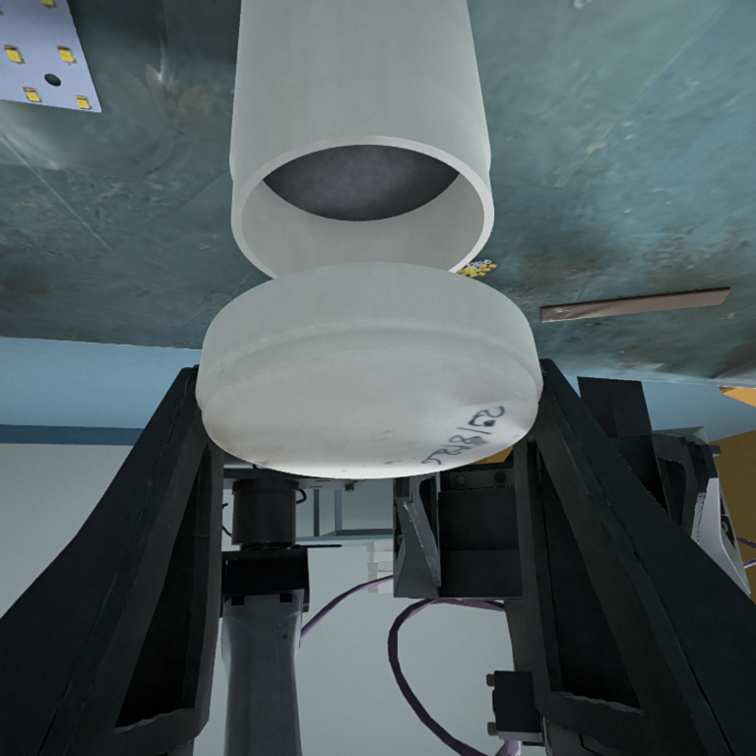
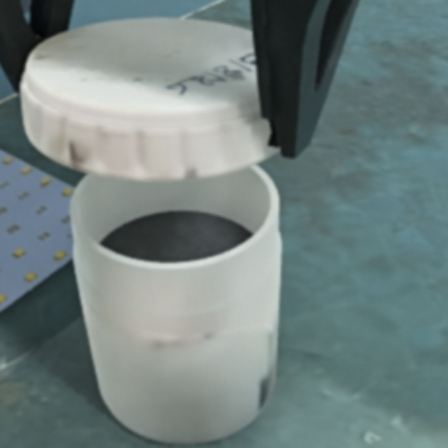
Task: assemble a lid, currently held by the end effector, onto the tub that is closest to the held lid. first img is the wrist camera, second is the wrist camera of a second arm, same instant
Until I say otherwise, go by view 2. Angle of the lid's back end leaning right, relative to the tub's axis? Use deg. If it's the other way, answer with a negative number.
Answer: 2.5

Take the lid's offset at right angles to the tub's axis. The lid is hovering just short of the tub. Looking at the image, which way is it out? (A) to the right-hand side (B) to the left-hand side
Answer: B

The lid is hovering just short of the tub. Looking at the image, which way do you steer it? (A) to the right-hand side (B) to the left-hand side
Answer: A

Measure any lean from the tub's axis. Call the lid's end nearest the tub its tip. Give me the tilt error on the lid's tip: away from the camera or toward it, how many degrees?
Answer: Toward the camera, 5.9°

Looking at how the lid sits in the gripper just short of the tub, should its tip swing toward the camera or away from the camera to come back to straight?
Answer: Its tip should swing 5.9° away from the camera.

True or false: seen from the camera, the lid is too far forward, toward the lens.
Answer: True

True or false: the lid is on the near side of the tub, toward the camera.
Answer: True
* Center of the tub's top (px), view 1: [363, 235]
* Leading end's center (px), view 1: [369, 361]
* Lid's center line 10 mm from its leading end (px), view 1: [370, 407]
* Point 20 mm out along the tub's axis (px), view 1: [367, 322]
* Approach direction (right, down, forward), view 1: [-0.04, -0.94, 0.34]
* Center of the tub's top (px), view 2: [173, 199]
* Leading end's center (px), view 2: [160, 118]
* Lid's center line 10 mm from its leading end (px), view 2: [160, 78]
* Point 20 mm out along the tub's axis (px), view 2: [170, 132]
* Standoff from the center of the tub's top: 2.6 cm
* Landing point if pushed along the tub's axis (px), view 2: [166, 209]
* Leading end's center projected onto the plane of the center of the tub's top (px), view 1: [364, 248]
